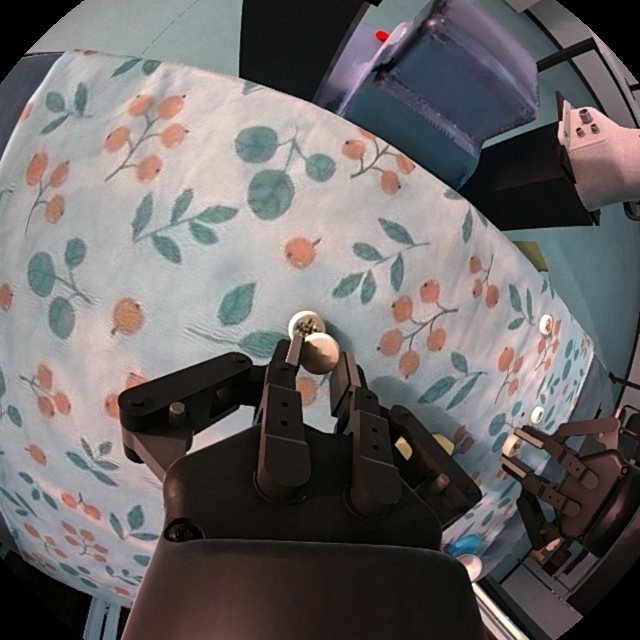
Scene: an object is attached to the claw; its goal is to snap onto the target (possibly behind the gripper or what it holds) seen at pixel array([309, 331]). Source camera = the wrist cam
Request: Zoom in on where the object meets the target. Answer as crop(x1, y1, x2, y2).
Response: crop(260, 290, 360, 390)
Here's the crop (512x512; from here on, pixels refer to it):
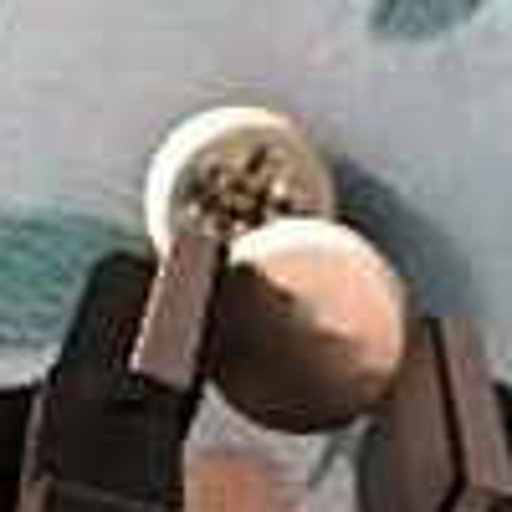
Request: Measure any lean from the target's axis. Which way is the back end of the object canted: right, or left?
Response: It's canted left.
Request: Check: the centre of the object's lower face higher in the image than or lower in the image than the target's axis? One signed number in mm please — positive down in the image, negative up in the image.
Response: +10.2
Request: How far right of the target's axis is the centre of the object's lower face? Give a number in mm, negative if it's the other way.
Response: +2.9
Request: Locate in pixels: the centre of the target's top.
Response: (251, 210)
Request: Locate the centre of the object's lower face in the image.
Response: (300, 315)
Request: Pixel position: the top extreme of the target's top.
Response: (250, 117)
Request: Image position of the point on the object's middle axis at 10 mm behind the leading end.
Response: (305, 340)
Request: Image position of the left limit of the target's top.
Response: (157, 215)
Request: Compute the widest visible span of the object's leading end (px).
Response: 200 px
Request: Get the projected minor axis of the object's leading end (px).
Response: 190 px
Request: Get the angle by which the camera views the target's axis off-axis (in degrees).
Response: 17 deg
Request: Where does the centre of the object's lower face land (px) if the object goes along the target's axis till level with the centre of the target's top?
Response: (273, 287)
